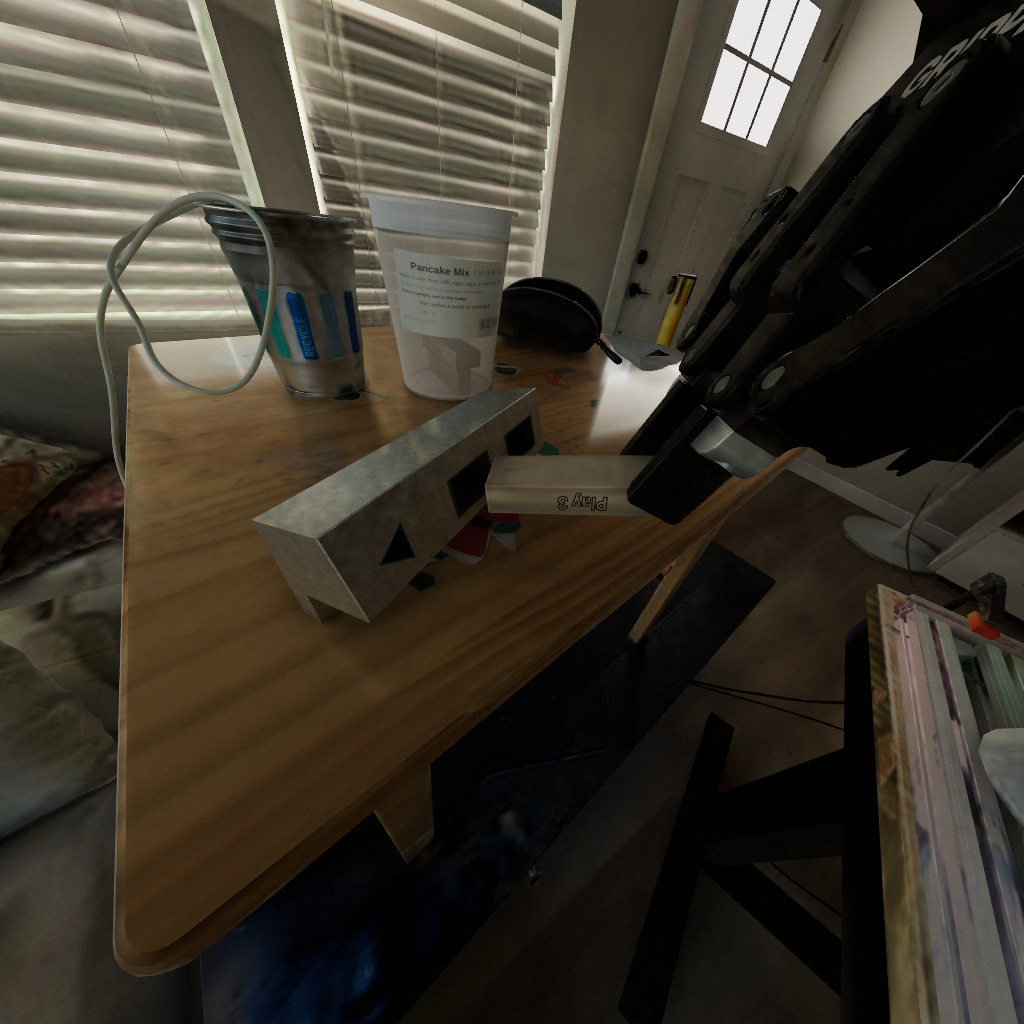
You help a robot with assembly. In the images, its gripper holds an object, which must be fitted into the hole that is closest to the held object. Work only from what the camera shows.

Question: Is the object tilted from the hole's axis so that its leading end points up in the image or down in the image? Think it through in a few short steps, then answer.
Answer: Leading end at x=491, y=483
50 mm back along its center line: x=613, y=484
If it were straight, that would be at x=609, y=495
The difference has a component of 12.4 px up in the image
At about 2.66 px/mm, that's 12.4 / 2.66 = 4.7 mm
Its back end leans asin(4.7 / 50) = 5° that way, so its leading end points down in the image
=> Down

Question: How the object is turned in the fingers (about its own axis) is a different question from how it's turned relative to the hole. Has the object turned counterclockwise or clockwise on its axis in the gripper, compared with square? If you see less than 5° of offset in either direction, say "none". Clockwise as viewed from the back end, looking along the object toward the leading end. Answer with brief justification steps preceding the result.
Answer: Across its leading end, its midline runs from x=490, y=469 to x=493, y=496
Square in the fingers, that would run from x=490, y=468 to x=493, y=496
So it's rolled about 2° counterclockwise
=> none

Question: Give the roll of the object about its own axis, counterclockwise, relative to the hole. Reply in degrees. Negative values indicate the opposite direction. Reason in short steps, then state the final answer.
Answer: Across its leading end, its midline runs from x=490, y=469 to x=493, y=496
Matched to the hole, that would run from x=490, y=468 to x=493, y=496
So it's rolled about 2° counterclockwise
=> 2

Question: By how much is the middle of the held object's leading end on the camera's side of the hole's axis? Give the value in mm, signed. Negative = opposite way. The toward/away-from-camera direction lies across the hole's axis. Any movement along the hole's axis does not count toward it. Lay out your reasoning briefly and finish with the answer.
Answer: Leading end at x=491, y=483, hole at x=473, y=482
Gap along the axis ≈ 9.3 mm
Pushed straight in, it lands at x=474, y=481
Its miss has a component of 0.8 px away from the camera
Scale that way ≈ 1.36 px/mm
Offset = 0.8 / 1.36 = 0.6 mm
=> -0.6

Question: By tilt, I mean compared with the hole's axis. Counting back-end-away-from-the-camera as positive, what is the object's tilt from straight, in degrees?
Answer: 21 degrees

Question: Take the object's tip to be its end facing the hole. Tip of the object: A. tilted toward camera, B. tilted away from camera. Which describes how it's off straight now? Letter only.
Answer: A
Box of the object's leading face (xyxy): [483, 455, 498, 513]
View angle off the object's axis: 77°
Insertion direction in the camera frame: [-0.86, -0.13, 0.49]
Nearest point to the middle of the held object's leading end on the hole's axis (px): x=491, y=484
